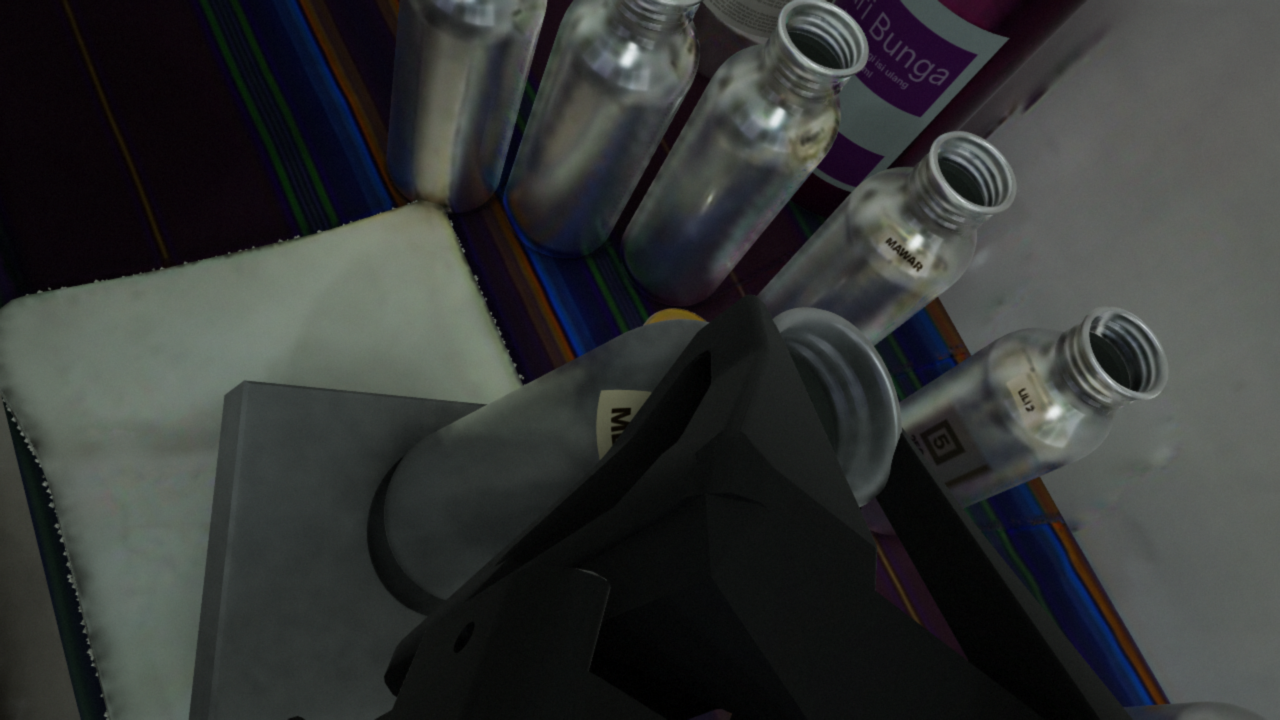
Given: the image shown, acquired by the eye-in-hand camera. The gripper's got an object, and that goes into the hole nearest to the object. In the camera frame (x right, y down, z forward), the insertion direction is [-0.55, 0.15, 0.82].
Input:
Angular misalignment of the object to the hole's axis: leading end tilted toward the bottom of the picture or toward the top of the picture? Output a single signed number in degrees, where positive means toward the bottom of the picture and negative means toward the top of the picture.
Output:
7
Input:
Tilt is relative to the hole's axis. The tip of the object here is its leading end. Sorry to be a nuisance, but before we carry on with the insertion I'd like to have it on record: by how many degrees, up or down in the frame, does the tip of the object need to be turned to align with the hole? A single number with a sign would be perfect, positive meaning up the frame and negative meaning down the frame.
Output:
+7°
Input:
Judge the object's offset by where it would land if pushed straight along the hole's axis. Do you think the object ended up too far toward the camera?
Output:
No
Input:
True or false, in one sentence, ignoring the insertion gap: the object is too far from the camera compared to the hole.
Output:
True, it is too far from the camera.
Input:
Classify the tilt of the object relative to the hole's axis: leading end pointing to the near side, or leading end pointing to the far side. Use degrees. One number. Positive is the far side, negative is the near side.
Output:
0
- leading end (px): (468, 513)
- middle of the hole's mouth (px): (456, 526)
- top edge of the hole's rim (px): (460, 437)
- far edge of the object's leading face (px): (545, 514)
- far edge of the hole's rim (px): (536, 526)
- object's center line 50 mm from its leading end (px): (545, 490)
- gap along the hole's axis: 3.6 mm
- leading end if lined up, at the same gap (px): (460, 526)
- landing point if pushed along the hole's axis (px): (463, 513)
